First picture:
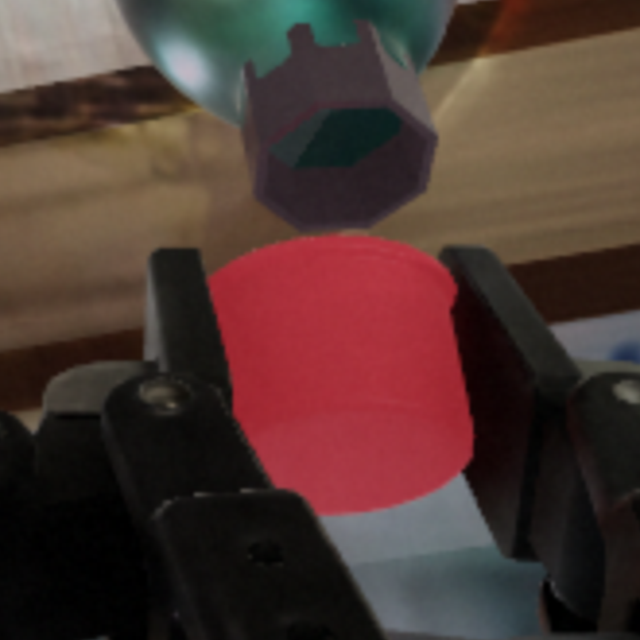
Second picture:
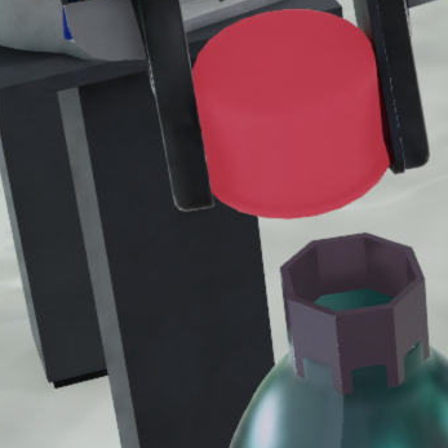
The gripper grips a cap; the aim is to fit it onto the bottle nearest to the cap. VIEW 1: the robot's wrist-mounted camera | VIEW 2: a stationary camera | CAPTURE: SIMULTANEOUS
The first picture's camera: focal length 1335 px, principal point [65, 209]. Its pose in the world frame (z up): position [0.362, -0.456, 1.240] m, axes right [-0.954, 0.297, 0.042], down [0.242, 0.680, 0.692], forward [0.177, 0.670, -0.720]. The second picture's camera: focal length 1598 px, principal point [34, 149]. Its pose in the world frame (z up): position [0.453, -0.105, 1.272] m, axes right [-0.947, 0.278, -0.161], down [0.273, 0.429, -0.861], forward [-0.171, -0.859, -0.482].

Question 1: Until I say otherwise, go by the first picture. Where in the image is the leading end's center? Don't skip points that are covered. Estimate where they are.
[321, 310]
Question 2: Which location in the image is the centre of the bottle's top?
[343, 168]
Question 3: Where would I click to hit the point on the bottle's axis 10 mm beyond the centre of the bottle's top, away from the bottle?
[358, 219]
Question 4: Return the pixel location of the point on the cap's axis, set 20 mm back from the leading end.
[340, 458]
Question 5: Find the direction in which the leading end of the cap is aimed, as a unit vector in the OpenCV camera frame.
[0.01, -0.80, 0.60]
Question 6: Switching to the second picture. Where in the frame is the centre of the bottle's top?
[350, 272]
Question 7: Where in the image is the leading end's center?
[295, 155]
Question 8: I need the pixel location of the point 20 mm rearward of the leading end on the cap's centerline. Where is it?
[282, 63]
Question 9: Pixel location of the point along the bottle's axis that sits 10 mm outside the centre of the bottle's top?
[346, 225]
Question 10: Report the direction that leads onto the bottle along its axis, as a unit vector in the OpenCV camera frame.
[0.16, 0.86, 0.48]
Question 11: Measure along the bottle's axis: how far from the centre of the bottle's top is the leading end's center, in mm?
26 mm
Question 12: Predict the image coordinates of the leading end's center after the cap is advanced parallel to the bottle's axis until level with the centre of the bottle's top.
[307, 277]
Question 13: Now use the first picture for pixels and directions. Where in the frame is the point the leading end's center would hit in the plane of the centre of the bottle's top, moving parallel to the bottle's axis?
[287, 170]
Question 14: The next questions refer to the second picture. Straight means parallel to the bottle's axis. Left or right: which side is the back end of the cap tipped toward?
Left
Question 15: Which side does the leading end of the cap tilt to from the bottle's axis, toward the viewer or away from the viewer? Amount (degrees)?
away, 9.8 deg
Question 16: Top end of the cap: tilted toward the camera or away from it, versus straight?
Toward
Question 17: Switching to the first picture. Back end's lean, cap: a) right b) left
b
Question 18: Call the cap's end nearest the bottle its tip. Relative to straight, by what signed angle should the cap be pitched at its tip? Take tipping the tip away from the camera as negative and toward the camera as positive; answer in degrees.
-8.3°
